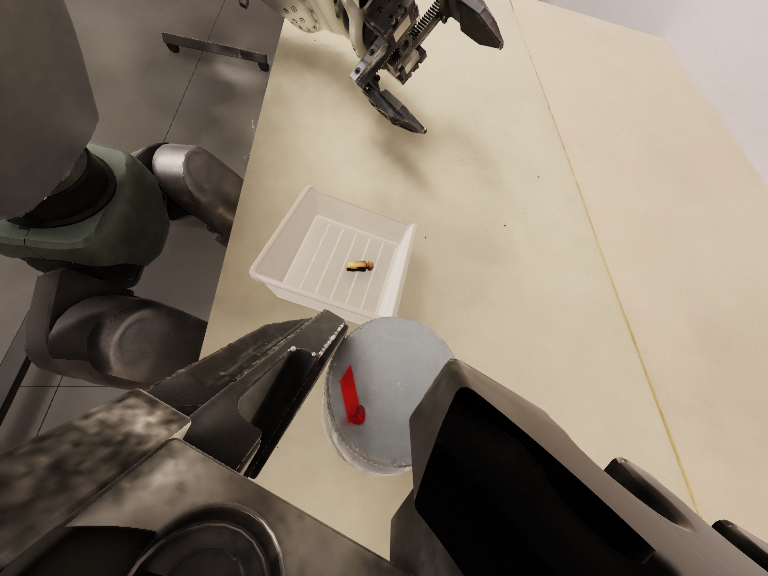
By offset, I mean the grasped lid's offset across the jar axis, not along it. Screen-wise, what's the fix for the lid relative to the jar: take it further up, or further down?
Take it further down on the screen.

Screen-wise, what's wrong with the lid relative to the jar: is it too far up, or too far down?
It's too far up on the screen.
